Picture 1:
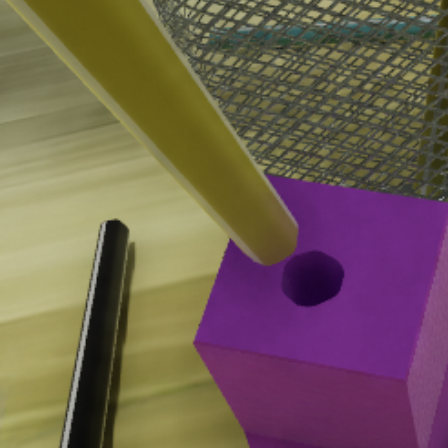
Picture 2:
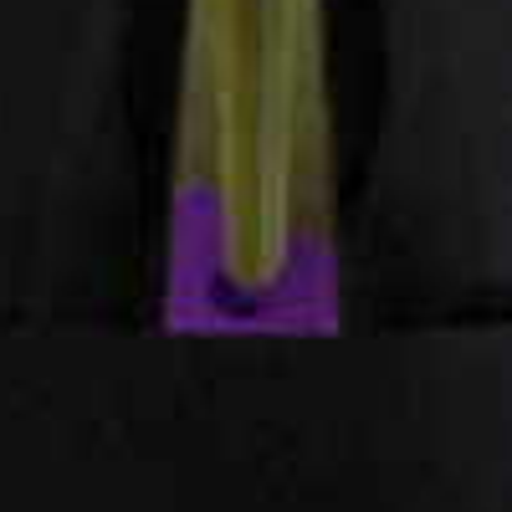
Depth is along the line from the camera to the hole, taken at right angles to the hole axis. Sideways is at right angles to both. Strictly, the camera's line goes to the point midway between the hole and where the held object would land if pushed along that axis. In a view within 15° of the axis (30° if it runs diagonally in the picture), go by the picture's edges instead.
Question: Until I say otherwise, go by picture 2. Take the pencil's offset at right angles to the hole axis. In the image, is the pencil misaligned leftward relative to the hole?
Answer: No
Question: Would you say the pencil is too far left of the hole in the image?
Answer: No
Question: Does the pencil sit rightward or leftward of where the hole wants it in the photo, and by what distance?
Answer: Rightward, 3 mm
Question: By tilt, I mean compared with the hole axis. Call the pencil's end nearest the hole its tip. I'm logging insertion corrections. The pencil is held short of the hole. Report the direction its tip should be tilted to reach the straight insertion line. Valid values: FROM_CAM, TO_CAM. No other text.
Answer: FROM_CAM
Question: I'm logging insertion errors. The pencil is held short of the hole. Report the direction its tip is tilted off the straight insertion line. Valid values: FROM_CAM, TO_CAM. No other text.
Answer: TO_CAM
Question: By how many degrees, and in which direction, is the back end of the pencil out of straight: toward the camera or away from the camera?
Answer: 11°, away from the camera
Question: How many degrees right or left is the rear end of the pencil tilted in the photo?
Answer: 12° right.
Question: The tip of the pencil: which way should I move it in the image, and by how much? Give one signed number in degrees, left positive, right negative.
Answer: -12°
